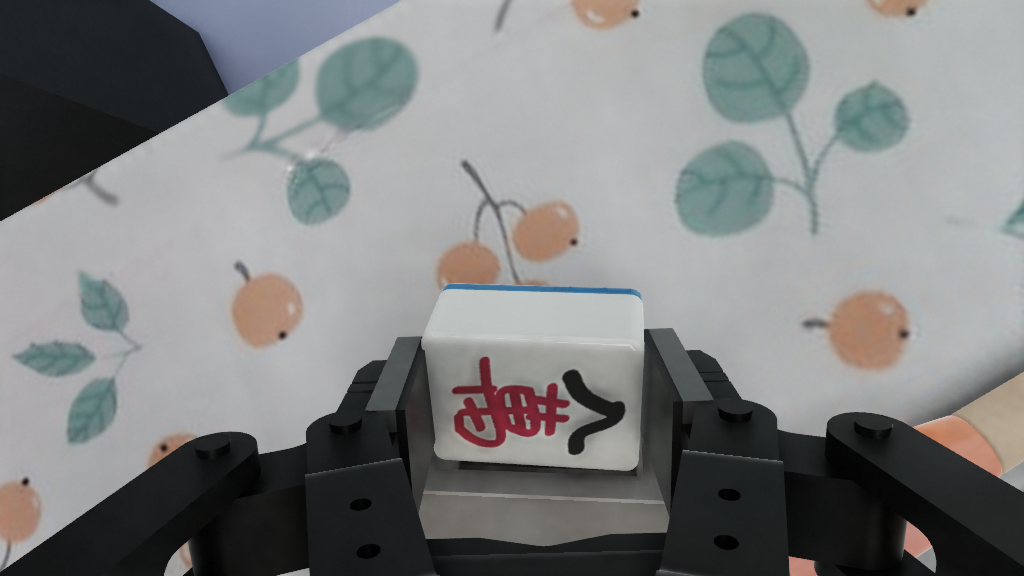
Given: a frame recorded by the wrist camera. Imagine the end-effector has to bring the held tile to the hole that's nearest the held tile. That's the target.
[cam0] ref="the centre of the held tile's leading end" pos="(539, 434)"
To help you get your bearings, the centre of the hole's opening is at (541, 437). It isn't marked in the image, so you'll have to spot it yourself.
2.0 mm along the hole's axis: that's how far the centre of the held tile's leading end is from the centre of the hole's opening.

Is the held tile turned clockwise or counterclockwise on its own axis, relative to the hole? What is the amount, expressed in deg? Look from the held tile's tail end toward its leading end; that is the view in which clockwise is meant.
clockwise, 1 degree

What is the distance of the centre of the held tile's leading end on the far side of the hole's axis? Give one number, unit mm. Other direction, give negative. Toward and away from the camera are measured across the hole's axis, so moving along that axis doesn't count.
-1.5

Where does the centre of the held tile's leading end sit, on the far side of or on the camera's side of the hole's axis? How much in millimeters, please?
camera's side, 1.5 mm

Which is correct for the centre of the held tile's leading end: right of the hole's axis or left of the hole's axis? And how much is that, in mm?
left, 0.4 mm

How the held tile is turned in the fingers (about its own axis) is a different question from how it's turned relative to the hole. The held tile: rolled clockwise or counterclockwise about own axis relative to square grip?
clockwise

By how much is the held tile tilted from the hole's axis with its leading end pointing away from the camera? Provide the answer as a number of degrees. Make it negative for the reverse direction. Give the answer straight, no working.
1

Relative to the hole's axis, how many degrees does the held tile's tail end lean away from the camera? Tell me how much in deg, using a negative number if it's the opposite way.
-1

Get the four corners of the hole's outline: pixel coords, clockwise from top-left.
(452, 403), (639, 408), (643, 476), (434, 468)

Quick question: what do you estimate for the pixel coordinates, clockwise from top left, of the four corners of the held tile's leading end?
(454, 399), (636, 408), (636, 474), (434, 462)

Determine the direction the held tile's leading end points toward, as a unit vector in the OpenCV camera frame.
[0.04, 0.87, 0.49]

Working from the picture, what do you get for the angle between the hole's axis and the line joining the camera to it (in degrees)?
50 degrees

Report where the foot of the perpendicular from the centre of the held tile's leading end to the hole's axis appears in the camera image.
(540, 430)

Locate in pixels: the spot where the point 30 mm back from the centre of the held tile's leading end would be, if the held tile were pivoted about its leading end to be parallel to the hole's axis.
(534, 318)

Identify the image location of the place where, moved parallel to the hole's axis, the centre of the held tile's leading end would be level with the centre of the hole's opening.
(539, 441)
